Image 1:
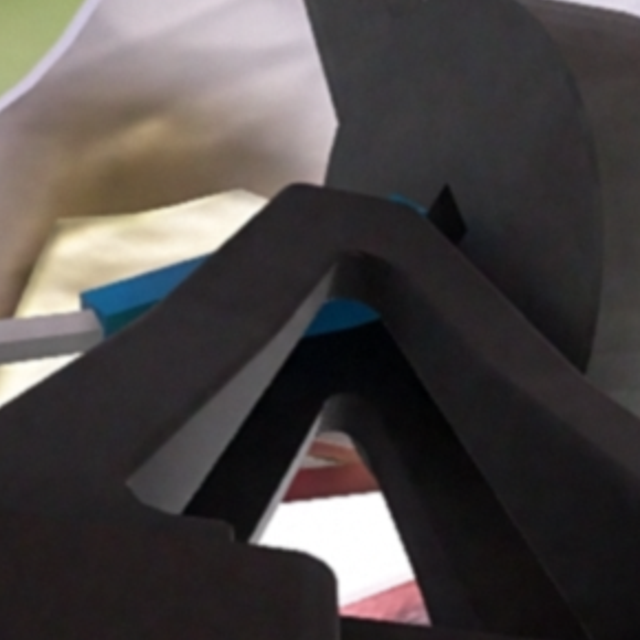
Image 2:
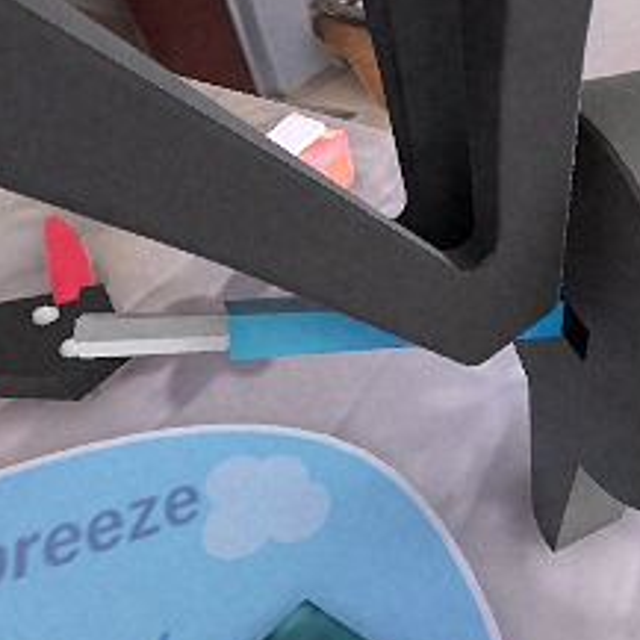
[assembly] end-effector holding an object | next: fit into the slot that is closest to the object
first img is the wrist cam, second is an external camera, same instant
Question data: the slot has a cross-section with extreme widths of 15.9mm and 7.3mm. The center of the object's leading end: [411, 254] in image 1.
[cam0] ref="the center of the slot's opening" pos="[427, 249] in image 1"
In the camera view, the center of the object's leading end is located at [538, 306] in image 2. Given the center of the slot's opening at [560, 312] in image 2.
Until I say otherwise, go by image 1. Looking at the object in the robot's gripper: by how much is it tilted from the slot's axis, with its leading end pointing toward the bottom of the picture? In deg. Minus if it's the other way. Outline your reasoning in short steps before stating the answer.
Leading end at [411, 254]
30 mm back along its center line: [185, 308]
If it were straight, that would be at [155, 243]
The difference has a component of 62.0 px toward the bottom of the picture
At about 10.14 px/mm, that's 62.0 / 10.14 = 6.1 mm
Its tail end leans asin(6.1 / 30) = 12° that way, so its leading end points toward the top of the picture
So: -12
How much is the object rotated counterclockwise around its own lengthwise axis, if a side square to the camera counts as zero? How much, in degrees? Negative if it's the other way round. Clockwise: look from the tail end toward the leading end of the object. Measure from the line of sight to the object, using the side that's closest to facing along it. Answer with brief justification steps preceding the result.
Across its leading end, its midline runs from [401, 305] to [420, 200]
Square to the camera, that would run from [424, 311] to [397, 197]
So it's rolled about 34° clockwise
So: -34
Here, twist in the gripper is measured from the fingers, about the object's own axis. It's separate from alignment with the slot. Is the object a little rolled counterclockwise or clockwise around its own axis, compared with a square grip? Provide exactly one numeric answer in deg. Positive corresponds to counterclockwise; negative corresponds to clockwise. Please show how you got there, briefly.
Across its leading end, its midline runs from [401, 305] to [420, 200]
Square in the fingers, that would run from [393, 299] to [429, 206]
So it's rolled about 12° counterclockwise
So: +12
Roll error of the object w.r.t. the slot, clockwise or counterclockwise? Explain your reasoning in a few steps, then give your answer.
Across its leading end, its midline runs from [401, 305] to [420, 200]
Matched to the slot, that would run from [385, 289] to [438, 216]
So it's rolled about 27° counterclockwise
So: counterclockwise
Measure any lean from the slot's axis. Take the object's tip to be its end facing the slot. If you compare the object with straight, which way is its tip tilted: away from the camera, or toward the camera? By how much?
Away from the camera, 13 degrees
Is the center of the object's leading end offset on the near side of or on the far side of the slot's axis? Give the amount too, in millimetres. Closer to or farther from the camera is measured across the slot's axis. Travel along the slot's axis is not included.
1.9 mm to the near side
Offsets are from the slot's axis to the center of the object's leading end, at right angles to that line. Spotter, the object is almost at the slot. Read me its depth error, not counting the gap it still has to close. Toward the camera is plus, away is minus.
+1.9 mm
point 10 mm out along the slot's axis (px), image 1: [351, 245]
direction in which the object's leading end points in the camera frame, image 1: [0.74, -0.13, 0.67]
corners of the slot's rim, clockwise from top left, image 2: [537, 262], [589, 332], [584, 365], [535, 295]
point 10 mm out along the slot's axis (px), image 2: [499, 333]
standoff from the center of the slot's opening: 3.3 mm
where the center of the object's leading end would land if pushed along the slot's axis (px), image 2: [557, 299]
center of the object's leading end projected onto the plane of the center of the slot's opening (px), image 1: [435, 255]
